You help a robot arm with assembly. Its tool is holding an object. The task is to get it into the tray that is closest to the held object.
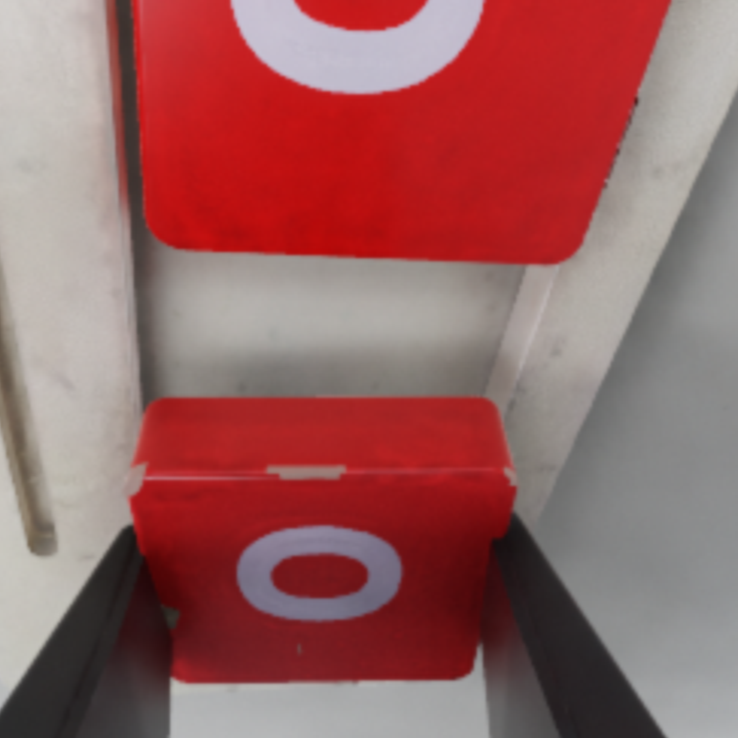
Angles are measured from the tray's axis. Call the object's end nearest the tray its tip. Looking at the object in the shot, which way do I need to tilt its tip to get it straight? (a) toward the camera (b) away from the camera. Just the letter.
a
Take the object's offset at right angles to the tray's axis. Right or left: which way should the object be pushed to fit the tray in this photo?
It should be pushed to the left.
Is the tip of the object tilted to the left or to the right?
The tip is tilted to the right.
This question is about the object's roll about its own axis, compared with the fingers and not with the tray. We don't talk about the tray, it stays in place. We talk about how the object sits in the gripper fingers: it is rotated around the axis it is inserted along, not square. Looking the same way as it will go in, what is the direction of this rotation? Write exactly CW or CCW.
CW
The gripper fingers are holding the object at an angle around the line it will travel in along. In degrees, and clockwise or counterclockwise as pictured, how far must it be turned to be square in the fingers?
3 degrees, counterclockwise
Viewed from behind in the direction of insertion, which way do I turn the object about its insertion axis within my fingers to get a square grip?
Anticlockwise
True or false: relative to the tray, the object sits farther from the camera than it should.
False
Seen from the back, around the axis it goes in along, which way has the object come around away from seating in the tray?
Counterclockwise
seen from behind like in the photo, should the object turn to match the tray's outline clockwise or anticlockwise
clockwise
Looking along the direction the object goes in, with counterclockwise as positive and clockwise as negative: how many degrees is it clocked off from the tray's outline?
6°
